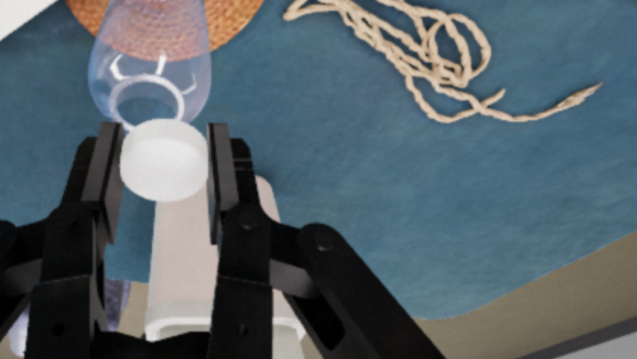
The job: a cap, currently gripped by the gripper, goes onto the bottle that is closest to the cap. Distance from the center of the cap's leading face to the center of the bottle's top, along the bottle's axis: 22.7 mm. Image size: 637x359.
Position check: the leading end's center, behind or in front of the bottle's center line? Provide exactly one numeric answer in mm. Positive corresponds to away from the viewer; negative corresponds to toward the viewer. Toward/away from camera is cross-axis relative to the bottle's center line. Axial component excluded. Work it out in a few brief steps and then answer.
Leading end at (165, 152), bottle at (146, 107)
Gap along the axis ≈ 22.7 mm
Pushed straight on, it lands at (167, 113)
Its miss has a component of 3.8 px away from the viewer
Scale that way ≈ 1.94 px/mm
Offset = 3.8 / 1.94 = 2.0 mm
=> 2.0
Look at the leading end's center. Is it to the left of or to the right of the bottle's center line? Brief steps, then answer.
Leading end at (165, 152), bottle at (146, 107)
Gap along the axis ≈ 22.7 mm
Pushed straight on, it lands at (167, 113)
Its miss has a component of 20.6 px to the right
Scale that way ≈ 2.48 px/mm
Offset = 20.6 / 2.48 = 8.3 mm
=> Right
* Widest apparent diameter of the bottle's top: 77 px
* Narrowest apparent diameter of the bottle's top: 61 px
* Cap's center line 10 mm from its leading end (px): (164, 172)
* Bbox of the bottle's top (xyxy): [108, 75, 185, 136]
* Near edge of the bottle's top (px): (148, 75)
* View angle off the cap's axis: 43°
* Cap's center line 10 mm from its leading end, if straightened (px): (164, 173)
